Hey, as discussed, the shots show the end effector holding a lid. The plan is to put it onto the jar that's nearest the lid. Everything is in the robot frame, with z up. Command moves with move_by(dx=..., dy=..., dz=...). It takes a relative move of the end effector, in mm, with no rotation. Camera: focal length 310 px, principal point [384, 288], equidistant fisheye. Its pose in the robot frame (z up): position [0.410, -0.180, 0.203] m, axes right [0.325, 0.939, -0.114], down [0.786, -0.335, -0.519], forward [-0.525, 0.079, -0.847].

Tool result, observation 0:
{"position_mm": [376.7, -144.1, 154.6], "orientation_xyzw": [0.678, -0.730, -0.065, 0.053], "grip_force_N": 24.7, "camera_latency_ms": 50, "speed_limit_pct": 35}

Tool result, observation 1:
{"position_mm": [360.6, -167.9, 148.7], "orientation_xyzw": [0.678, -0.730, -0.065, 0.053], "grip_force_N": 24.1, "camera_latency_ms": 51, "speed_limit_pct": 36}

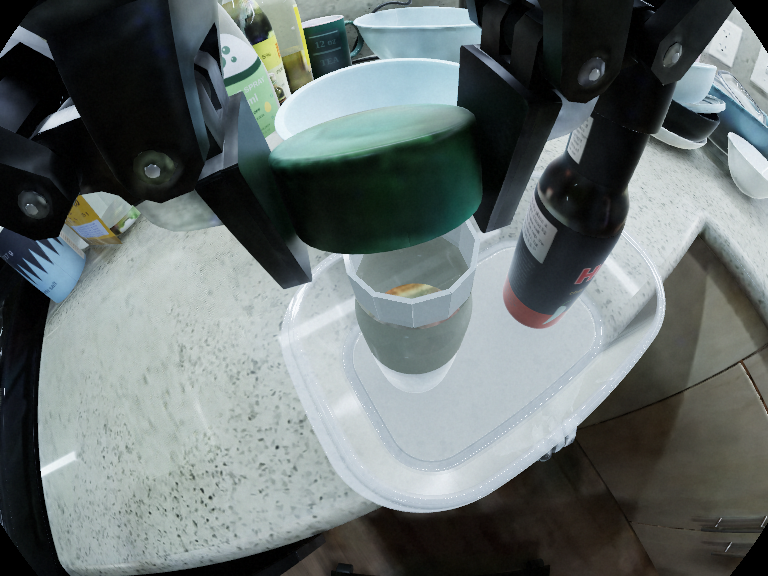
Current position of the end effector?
[360.6, -167.9, 148.7]
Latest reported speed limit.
36%
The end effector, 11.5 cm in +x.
move_by(dx=115.0, dy=0.0, dz=0.0)
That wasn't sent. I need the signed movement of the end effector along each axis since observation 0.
[-16.1, -23.8, -5.9]
